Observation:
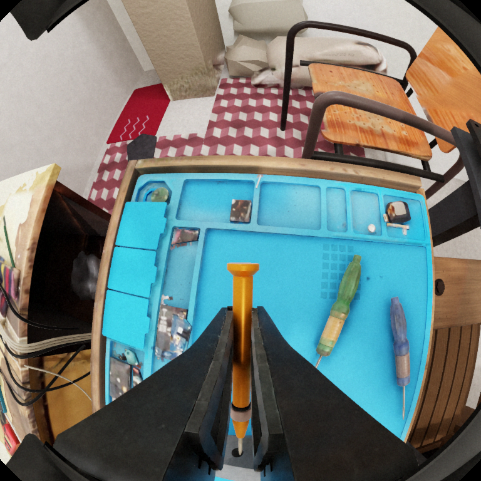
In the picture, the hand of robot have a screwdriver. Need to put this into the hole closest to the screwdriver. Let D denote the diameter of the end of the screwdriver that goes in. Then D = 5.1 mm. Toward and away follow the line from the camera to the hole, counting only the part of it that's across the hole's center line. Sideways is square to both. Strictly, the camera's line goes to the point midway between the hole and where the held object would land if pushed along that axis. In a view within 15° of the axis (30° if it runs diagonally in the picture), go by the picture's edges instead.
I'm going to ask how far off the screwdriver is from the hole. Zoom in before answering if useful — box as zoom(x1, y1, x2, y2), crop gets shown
zoom(190, 381, 290, 481)
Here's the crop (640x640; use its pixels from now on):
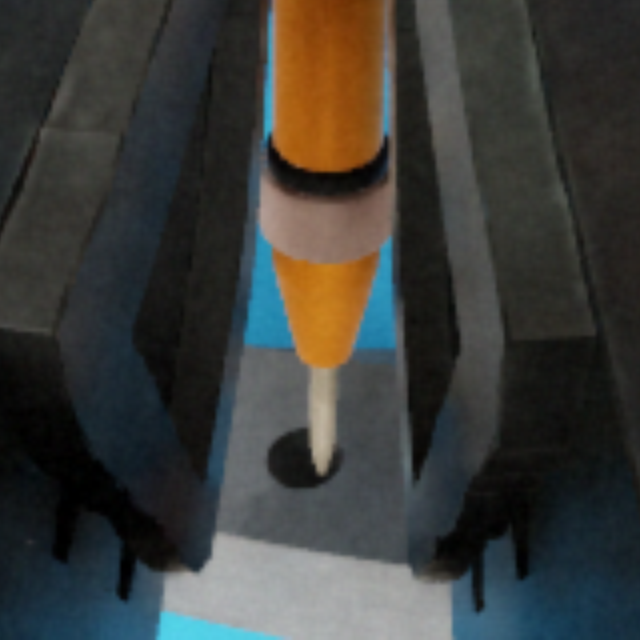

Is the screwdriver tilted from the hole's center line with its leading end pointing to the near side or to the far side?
near side

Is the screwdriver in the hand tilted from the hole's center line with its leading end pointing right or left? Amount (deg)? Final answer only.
left, 18 degrees

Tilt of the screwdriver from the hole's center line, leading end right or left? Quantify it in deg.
left, 18 degrees

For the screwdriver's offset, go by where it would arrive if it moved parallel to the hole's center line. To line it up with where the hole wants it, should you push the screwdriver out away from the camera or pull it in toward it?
Push out

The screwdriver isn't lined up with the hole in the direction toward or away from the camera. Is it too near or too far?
Too near
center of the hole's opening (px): x=304, y=458
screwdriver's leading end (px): x=321, y=471
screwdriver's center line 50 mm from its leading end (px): x=329, y=72
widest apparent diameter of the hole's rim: 77 px
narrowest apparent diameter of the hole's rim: 60 px
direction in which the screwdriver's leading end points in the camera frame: [-0.01, 1.00, -0.05]
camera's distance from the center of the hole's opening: 15.6 cm
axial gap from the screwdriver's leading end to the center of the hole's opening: 7 mm
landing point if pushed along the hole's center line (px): x=338, y=496
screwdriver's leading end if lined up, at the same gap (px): x=287, y=432
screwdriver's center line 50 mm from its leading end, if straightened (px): x=155, y=198
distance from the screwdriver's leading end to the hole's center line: 6 mm
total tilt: 20 degrees
